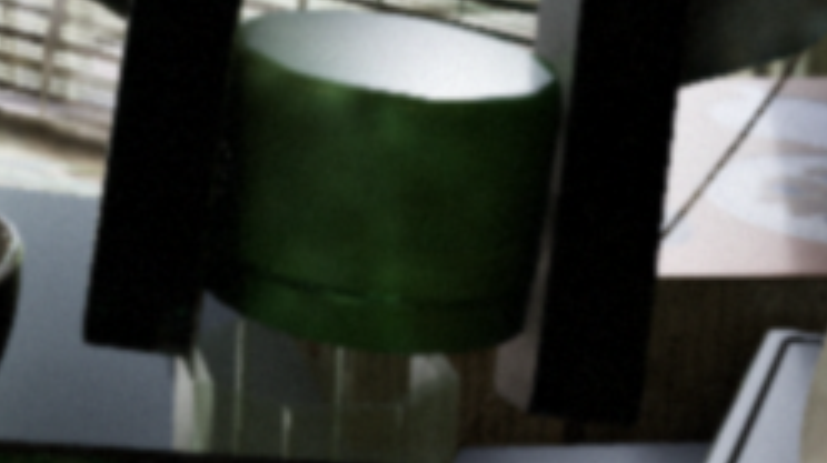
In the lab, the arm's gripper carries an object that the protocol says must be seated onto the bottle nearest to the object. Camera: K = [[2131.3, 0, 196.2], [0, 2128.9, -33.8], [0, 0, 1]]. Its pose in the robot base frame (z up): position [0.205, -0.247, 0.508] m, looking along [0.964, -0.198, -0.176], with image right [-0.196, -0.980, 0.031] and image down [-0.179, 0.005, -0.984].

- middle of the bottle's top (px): (316, 360)
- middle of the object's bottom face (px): (361, 285)
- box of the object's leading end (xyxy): [191, 223, 532, 357]
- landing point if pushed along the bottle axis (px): (358, 358)

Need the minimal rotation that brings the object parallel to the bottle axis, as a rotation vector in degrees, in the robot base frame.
[-5, 4, 0]

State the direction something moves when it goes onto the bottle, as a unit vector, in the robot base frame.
[0.00, 0.00, -1.00]

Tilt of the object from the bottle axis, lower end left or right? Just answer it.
left

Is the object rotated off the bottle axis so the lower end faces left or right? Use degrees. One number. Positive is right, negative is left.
-5

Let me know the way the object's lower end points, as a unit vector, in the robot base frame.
[0.06, 0.08, -0.99]

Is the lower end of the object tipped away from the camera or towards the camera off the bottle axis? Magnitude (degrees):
away, 2°

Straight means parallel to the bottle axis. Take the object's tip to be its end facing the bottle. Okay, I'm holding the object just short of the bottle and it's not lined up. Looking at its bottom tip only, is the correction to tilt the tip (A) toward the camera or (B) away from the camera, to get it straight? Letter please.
A

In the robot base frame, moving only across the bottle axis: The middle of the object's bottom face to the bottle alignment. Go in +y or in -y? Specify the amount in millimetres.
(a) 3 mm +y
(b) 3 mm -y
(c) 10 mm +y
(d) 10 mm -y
a

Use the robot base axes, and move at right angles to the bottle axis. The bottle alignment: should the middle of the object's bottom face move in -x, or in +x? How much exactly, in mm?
0 mm

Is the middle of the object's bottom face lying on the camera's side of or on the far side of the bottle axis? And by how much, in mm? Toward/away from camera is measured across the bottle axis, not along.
far side, 1 mm
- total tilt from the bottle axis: 6°
